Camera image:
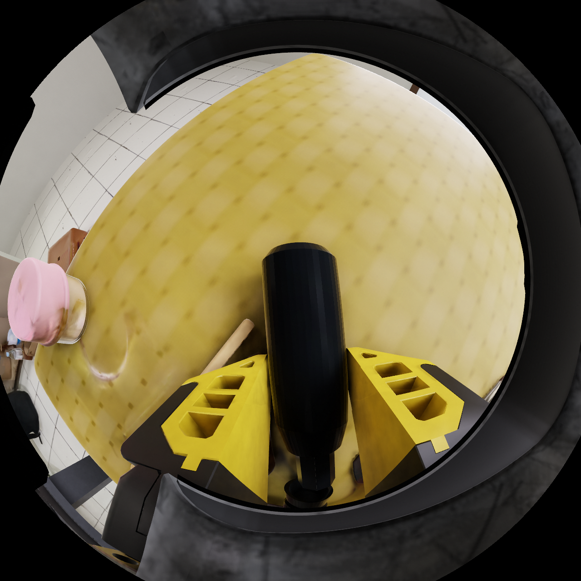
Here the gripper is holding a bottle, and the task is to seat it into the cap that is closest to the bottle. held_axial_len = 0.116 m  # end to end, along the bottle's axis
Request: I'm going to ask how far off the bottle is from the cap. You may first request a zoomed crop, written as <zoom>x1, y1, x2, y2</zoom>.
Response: <zoom>220, 390, 380, 550</zoom>
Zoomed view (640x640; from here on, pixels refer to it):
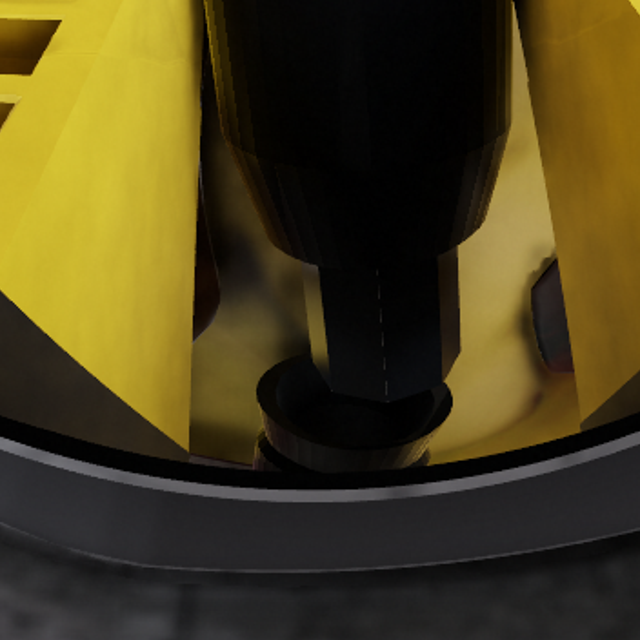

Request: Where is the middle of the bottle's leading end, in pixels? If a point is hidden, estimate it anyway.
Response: [386, 358]

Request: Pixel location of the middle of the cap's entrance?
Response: [355, 397]

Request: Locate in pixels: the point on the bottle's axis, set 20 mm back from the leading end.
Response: [379, 241]

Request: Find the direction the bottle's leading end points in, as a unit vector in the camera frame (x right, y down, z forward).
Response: [0.08, 0.98, -0.16]

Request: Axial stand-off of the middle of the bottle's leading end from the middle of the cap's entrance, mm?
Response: 9.3 mm

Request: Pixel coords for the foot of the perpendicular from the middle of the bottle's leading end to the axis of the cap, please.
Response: [365, 348]

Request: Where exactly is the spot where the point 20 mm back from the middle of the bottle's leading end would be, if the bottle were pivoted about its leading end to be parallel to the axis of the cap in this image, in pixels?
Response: [410, 238]

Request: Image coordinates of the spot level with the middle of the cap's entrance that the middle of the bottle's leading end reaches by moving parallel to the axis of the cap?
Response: [376, 407]

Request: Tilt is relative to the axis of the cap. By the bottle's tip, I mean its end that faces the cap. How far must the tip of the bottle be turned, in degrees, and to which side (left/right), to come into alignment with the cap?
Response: 11 degrees, left

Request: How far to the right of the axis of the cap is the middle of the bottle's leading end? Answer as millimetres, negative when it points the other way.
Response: 3.0

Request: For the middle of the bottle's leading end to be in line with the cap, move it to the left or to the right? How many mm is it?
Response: 3.0 mm left

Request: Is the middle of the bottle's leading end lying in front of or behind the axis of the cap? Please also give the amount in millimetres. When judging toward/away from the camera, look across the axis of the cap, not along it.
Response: 1.7 mm in front

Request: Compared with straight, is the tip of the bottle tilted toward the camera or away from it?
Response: The tip is tilted 3° away from the camera.

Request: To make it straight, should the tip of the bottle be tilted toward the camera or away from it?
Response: The tip should be tilted 3° toward the camera.
